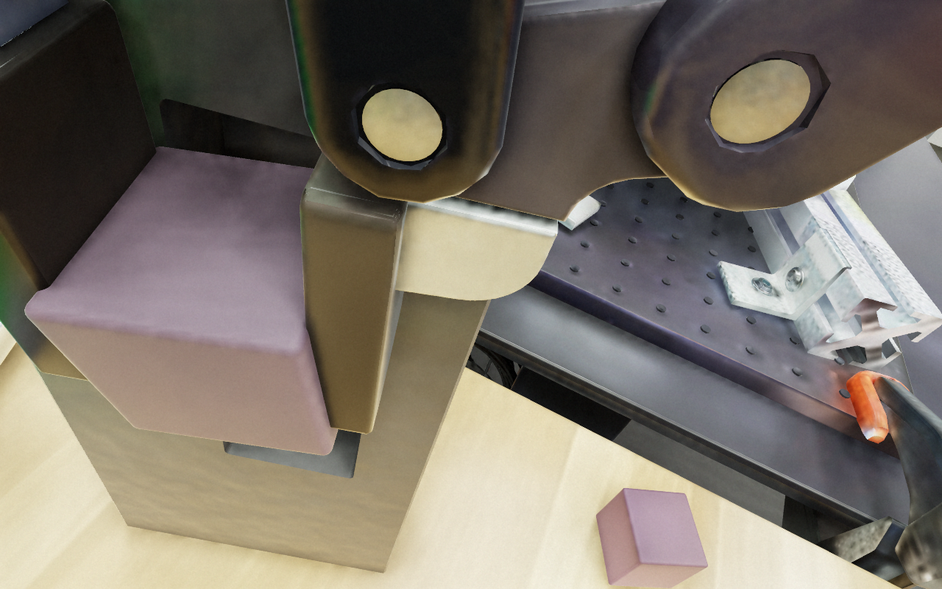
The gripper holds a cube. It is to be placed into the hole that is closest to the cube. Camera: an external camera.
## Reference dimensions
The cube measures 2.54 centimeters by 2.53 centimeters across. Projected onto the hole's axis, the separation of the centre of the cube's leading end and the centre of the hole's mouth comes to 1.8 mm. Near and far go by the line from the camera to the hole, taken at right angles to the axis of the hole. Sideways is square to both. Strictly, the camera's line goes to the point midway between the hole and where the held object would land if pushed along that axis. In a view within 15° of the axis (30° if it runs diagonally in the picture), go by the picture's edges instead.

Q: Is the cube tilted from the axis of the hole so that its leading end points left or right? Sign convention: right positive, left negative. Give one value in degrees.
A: -3
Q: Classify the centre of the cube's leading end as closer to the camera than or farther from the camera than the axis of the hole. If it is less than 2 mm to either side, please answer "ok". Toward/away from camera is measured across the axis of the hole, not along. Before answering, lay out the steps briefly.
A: Leading end at x=280, y=232, hole at x=287, y=227
Gap along the axis ≈ 1.8 mm
Pushed straight in, it lands at x=284, y=224
Its miss has a component of 0.9 px closer to the camera
Scale that way ≈ 5.15 px/mm
Offset = 0.9 / 5.15 = 0.2 mm
So: ok
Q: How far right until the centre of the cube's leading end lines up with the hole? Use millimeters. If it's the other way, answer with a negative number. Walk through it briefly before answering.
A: Leading end at x=280, y=232, hole at x=287, y=227
Gap along the axis ≈ 1.8 mm
Pushed straight in, it lands at x=284, y=224
Its miss has a component of 3.6 px left
Scale that way ≈ 7.6 px/mm
Offset = 3.6 / 7.6 = 0.5 mm
So: +0.5
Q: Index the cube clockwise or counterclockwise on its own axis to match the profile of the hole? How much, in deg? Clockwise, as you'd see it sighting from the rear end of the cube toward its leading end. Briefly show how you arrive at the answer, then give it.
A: Across its leading end, its midline runs from x=188, y=219 to x=371, y=245
Matched to the hole, that would run from x=185, y=210 to x=371, y=254
So it's rolled about 8° counterclockwise
So: 8° clockwise
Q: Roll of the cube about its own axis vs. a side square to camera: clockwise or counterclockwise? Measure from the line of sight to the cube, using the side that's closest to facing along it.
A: Counterclockwise
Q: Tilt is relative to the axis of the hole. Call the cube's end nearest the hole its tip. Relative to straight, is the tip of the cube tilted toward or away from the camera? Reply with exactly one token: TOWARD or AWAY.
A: TOWARD
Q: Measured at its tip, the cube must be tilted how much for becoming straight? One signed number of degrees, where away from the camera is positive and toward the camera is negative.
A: +6°
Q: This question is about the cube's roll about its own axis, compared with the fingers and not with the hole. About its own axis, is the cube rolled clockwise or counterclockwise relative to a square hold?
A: Counterclockwise
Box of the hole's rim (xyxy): [157, 96, 410, 321]
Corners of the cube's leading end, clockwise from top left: x=153, y=141, x=365, y=172, x=376, y=301, x=215, y=278
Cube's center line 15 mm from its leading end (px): x=238, y=320
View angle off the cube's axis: 51°
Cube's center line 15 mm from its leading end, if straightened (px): x=235, y=310
